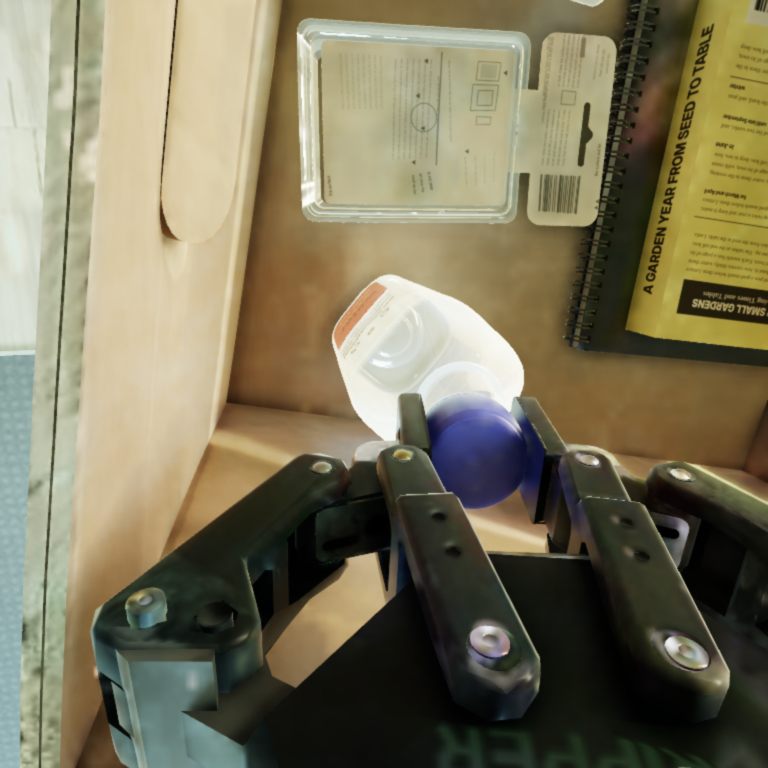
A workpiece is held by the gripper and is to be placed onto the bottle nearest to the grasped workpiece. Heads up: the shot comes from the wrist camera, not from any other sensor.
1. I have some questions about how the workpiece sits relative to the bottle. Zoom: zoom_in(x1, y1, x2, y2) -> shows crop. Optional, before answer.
zoom_in(330, 350, 530, 550)
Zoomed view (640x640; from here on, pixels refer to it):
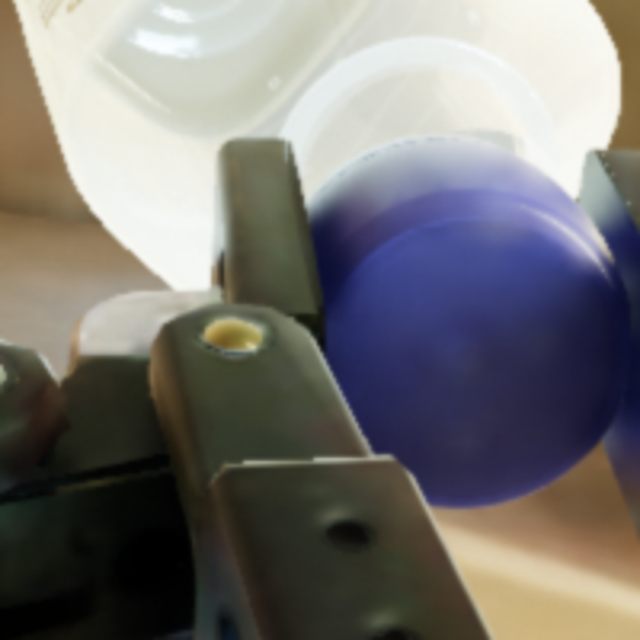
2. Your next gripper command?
Tilt the workpiece's rear end 9° to the right and 3° toward the bottom of the picture, pivoting on its leading end. Move the workpiece 6 mm to the right. Then slide it straight on.
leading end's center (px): (430, 278)
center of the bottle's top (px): (468, 239)
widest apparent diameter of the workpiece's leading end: 305 px
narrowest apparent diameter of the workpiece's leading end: 287 px
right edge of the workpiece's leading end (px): (582, 277)
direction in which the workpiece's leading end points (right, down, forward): [0.00, -0.22, 0.98]
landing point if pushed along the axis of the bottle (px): (408, 251)
